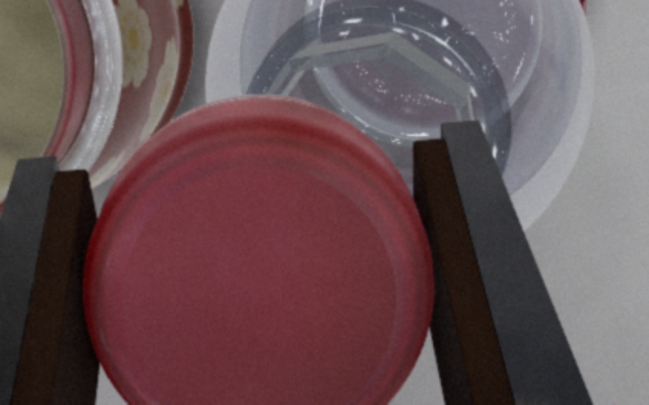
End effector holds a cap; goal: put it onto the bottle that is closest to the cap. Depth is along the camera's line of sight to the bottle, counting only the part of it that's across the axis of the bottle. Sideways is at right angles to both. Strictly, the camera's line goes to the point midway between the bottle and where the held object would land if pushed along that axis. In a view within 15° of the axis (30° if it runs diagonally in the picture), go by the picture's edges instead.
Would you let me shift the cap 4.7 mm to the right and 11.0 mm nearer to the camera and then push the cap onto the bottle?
Not yet. Swing the cap's back end 8.5 deg to the left and 5.1 deg further from the camera, pivoting on its leading end. Then make that move, and slide it straight on.

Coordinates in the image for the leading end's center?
[259, 246]

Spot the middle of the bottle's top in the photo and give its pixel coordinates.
[358, 168]

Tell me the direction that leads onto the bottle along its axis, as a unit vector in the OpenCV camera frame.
[0.14, -0.09, 0.99]

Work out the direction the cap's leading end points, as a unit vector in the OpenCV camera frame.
[-0.04, -0.09, 1.00]

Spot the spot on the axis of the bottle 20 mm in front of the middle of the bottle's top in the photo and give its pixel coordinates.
[336, 212]

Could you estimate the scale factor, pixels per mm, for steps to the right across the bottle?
9.5

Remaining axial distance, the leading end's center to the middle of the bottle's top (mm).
Can't tell exactly when looking along the axis: about 3 to 16 mm. A look from the side would settle it.

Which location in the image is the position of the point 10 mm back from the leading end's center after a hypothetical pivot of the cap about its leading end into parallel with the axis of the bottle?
[241, 274]

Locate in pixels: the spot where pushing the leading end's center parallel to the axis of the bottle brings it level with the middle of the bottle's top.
[269, 231]
